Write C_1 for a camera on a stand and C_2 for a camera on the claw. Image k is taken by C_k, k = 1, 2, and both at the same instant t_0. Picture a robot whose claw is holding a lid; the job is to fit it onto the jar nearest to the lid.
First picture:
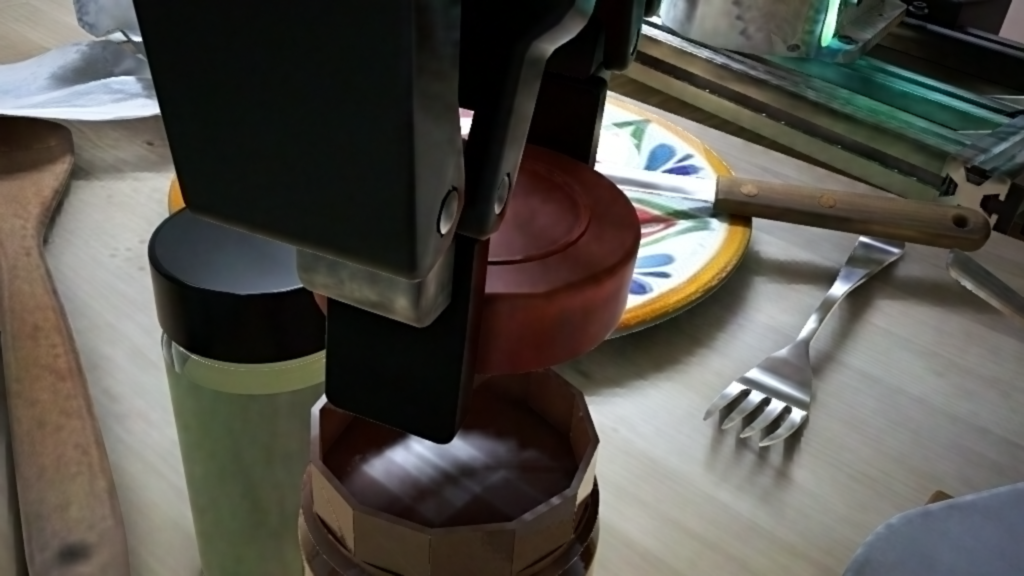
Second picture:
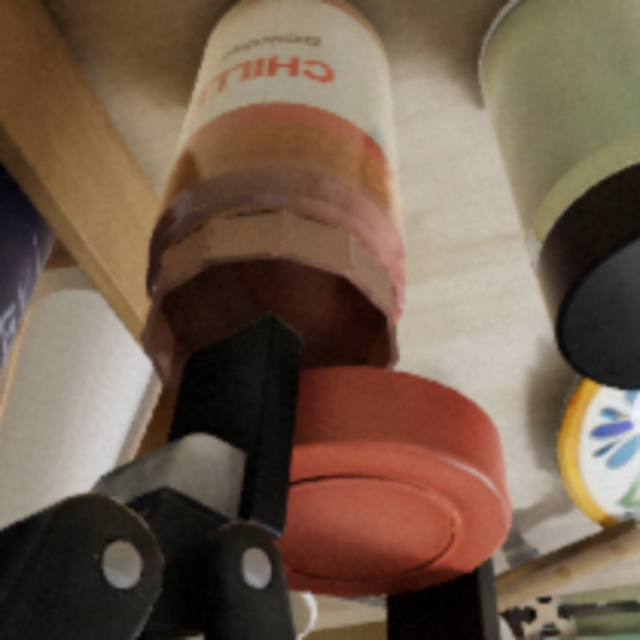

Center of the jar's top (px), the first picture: (453, 425)
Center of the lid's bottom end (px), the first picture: (471, 275)
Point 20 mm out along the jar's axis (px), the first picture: (457, 329)
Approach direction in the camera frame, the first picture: [-0.06, 0.83, 0.55]
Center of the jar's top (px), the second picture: (272, 349)
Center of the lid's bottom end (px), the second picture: (353, 461)
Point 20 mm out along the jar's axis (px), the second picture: (265, 434)
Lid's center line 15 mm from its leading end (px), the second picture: (352, 535)
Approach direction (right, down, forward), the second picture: [-0.03, -0.72, 0.69]
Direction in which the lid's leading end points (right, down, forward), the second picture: [0.00, -0.74, 0.68]
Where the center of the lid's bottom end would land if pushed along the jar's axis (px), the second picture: (351, 386)
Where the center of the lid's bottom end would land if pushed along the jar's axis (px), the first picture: (467, 357)

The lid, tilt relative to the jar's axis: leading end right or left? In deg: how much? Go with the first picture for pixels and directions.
Left, 2°

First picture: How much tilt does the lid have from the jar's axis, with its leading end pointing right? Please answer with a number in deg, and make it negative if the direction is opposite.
-2

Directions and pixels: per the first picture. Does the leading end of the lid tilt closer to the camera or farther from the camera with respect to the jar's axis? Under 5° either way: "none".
none

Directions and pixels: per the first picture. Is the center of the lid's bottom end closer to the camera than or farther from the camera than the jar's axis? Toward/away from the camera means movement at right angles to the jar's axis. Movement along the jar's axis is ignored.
Farther

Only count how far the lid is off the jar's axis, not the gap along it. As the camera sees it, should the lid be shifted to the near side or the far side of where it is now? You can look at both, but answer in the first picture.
the near side
